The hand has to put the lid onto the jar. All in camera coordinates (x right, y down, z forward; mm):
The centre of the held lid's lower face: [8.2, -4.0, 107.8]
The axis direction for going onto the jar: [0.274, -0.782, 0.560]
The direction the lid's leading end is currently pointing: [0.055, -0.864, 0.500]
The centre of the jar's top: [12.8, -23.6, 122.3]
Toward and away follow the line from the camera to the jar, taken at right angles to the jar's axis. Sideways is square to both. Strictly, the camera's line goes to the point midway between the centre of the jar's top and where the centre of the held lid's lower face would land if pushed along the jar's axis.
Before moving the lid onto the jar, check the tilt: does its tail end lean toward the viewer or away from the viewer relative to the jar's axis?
Away
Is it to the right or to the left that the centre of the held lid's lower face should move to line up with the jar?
Left
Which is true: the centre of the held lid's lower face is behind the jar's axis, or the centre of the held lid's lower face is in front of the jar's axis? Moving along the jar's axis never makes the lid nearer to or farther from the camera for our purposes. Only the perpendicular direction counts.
In front
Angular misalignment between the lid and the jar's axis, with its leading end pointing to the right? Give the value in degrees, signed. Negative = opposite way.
-13
